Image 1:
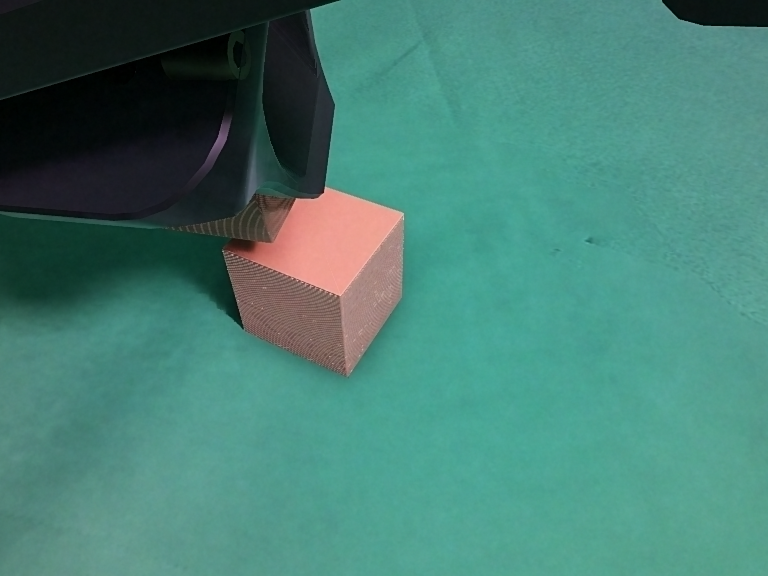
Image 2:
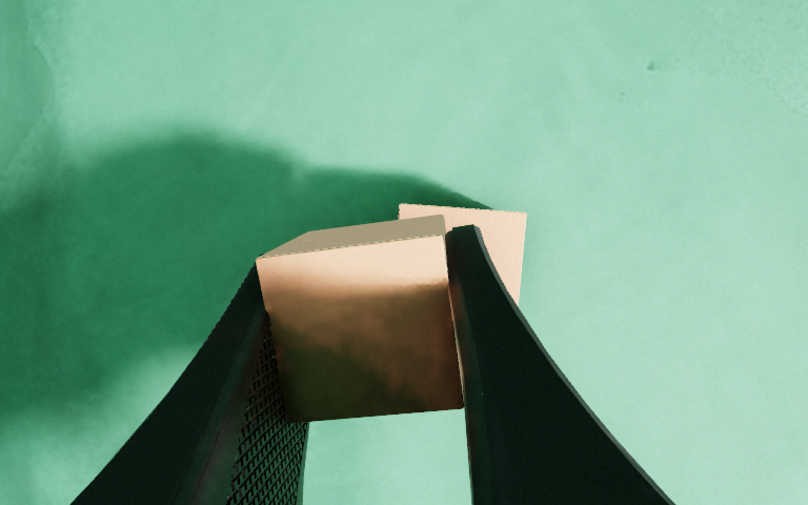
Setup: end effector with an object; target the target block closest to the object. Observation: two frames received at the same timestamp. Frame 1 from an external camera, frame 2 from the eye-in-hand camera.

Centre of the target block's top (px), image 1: x=315, y=229
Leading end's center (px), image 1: x=235, y=187
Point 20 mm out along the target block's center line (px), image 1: x=306, y=155
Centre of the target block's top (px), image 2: x=458, y=269
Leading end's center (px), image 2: x=384, y=287
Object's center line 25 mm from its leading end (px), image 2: x=365, y=325
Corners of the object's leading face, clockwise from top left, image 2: x=306, y=231, x=443, y=213, x=460, y=343, x=328, y=356
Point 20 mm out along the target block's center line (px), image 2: x=467, y=281
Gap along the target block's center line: 9.0 mm
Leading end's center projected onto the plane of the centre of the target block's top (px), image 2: x=386, y=281
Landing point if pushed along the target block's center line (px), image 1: x=242, y=218
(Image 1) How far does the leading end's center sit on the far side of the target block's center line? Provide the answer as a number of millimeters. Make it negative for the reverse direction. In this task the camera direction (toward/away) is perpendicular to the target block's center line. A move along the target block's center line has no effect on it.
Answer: +7.9
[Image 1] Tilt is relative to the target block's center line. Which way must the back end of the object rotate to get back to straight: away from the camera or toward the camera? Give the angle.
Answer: Away from the camera, 2°
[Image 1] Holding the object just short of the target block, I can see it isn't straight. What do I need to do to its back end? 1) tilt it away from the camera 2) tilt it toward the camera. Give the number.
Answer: 1
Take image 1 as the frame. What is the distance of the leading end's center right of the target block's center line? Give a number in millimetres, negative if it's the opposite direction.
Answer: -15.8
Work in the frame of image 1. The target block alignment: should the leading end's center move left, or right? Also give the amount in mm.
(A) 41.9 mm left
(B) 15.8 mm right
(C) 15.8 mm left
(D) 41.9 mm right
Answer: B
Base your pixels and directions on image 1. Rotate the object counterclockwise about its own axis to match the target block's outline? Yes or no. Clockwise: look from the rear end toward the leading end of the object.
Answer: No
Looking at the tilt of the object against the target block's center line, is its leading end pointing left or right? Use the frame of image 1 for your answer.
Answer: Right
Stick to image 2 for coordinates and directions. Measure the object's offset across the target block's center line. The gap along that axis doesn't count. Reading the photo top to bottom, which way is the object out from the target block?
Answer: Toward the bottom
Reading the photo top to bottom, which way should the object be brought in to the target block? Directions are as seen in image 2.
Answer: Toward the top
